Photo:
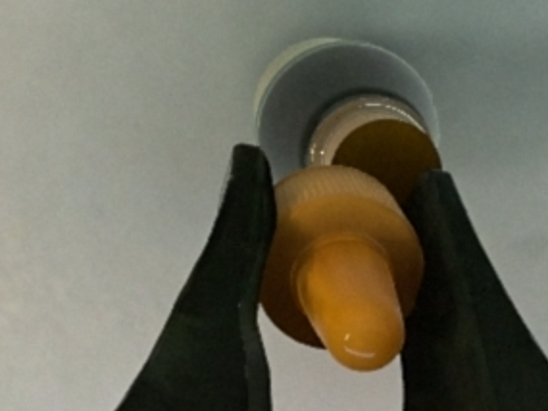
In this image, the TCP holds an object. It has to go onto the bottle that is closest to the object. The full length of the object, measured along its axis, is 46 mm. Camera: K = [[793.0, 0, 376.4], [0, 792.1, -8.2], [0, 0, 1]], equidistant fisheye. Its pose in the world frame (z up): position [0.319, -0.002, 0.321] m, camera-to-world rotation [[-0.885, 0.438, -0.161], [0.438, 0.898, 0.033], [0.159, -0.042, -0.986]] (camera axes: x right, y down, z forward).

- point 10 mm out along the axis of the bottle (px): [394, 184]
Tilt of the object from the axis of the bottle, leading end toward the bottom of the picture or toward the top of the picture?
up
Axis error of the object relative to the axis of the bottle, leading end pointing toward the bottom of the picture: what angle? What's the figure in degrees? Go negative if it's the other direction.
-4.9
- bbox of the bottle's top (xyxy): [329, 118, 442, 230]
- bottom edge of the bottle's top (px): [386, 231]
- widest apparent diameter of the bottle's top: 115 px
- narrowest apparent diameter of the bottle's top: 109 px
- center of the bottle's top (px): [386, 175]
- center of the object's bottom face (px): [326, 239]
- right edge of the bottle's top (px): [443, 173]
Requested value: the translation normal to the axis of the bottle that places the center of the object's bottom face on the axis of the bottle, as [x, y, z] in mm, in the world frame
[-17.6, -1.2, 0.0]
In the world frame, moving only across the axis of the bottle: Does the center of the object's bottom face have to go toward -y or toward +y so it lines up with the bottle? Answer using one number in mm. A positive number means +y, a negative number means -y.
-1.2
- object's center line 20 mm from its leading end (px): [342, 279]
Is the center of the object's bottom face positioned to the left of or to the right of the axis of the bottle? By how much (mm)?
15.2 mm left
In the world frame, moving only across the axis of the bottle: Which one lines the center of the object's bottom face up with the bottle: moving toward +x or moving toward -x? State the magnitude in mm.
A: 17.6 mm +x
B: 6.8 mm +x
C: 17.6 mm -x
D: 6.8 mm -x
C
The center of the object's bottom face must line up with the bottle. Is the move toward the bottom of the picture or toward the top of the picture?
up
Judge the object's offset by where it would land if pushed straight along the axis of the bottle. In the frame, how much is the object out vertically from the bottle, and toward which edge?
8.8 mm, toward the bottom edge
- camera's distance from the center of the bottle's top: 17.5 cm
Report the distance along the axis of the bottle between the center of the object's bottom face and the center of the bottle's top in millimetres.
Unclear when looking along the axis: probably 9 to 28 mm. A side view would help.
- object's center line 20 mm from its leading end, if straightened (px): [337, 270]
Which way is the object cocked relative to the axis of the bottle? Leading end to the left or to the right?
left
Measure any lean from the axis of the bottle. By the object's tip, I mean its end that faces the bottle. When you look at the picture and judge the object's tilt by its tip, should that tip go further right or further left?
The tip should go further right.
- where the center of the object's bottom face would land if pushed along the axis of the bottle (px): [317, 216]
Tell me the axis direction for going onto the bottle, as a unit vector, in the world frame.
[0.00, 0.00, -1.00]
